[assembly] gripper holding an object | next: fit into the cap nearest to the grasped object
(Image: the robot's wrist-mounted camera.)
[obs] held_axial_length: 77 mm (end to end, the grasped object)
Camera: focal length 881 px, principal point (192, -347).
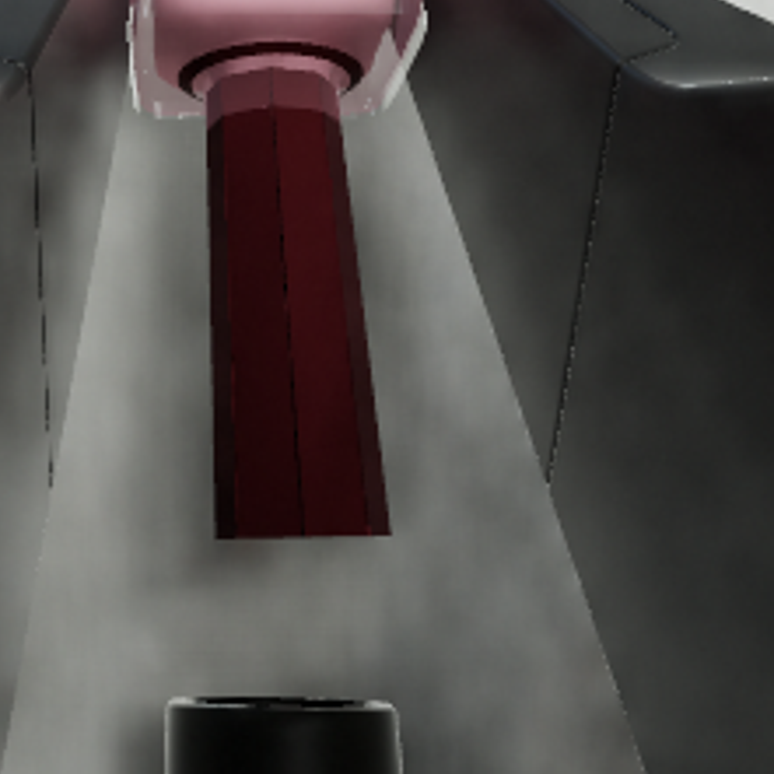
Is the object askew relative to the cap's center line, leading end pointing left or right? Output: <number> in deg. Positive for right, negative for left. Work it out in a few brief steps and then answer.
Leading end at (302, 537)
30 mm back along its center line: (271, 99)
If it were straight, that would be at (277, 106)
The difference has a component of 6.5 px left
At about 10.26 px/mm, that's 6.5 / 10.26 = 0.6 mm
Its tail end leans asin(0.6 / 30) = 1° that way, so its leading end points right
Final answer: 1
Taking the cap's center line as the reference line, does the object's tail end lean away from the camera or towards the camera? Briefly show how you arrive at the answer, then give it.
If it were straight, the object would be seen about 93° from end-on
It's seen about 90° from end-on
Its tail end leans 93 - 90 = 3° towards the camera, so its leading end points away from the camera
Final answer: Towards
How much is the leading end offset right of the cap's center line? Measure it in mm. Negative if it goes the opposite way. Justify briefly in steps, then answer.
Leading end at (302, 537), cap at (280, 702)
Gap along the axis ≈ 8.1 mm
Pushed straight in, it lands at (312, 710)
Its miss has a component of 31.9 px right
Scale that way ≈ 14.34 px/mm
Offset = 31.9 / 14.34 = 2.2 mm
Final answer: 2.2
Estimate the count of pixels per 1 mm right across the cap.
13.6
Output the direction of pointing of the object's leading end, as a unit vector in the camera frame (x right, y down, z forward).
[0.01, 0.71, -0.71]
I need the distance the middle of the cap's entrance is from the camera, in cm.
10.1 cm
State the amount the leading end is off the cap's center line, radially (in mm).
10.2
